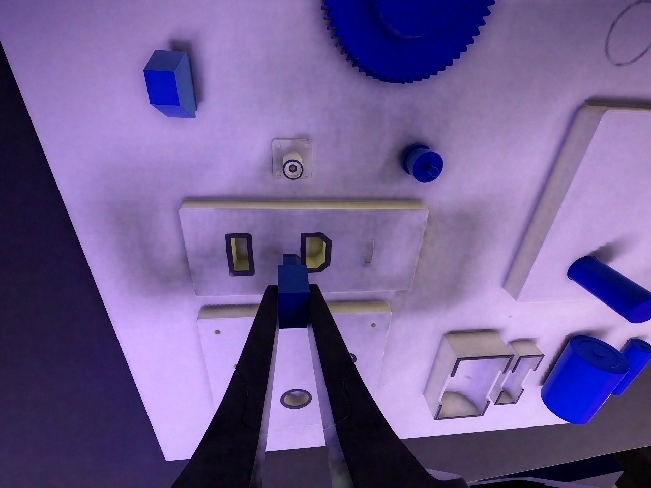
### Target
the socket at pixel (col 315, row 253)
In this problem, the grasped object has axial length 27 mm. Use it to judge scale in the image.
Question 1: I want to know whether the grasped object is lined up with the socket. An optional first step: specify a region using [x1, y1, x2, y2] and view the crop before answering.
[240, 200, 360, 320]
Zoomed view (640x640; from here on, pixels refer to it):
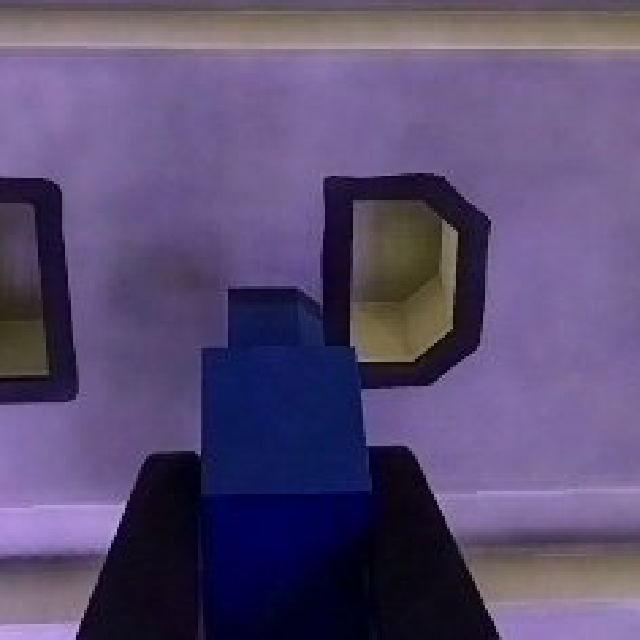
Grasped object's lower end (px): (272, 361)
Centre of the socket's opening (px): (403, 285)
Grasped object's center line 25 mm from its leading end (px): (282, 577)
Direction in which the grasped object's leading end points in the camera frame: [-0.12, -0.59, 0.80]
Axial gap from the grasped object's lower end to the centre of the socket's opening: 11.7 mm
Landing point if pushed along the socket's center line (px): (270, 291)
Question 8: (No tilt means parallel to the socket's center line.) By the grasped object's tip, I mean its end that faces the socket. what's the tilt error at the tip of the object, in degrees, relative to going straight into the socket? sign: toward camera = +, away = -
+6°
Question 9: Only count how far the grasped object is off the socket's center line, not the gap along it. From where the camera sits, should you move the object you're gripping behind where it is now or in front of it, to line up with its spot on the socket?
Behind
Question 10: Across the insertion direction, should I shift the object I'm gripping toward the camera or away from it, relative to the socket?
I should shift it away from the camera.
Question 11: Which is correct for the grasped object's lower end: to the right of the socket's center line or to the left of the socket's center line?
Left
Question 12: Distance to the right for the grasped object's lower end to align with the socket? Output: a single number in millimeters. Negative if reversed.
12.4
